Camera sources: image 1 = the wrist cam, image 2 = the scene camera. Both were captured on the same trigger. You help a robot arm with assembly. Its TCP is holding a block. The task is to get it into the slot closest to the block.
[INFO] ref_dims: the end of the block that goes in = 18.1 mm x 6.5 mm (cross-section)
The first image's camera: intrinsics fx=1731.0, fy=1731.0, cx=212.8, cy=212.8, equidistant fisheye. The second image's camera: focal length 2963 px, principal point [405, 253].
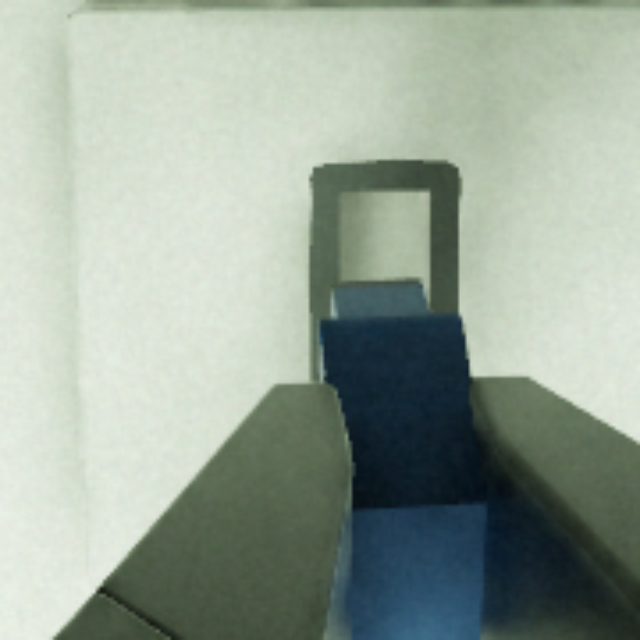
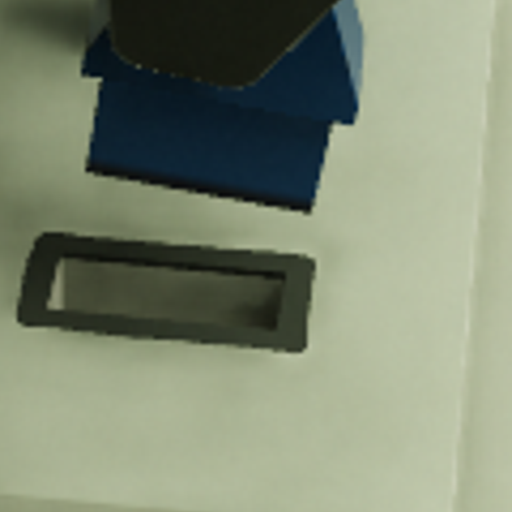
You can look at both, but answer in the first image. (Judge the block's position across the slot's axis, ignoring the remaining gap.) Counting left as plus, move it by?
-2.4 mm
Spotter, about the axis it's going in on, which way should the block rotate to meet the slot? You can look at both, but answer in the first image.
Clockwise
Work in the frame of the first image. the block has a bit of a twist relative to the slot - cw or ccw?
ccw
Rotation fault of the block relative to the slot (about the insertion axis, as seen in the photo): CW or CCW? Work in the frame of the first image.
CCW
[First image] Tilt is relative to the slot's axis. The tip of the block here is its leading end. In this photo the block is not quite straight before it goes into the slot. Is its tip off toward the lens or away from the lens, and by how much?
Toward the lens, 8°
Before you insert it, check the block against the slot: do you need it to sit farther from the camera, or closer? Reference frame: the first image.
Closer
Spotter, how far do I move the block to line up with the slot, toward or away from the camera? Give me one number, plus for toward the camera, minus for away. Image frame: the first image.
+2.3 mm
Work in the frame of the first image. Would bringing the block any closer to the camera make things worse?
No
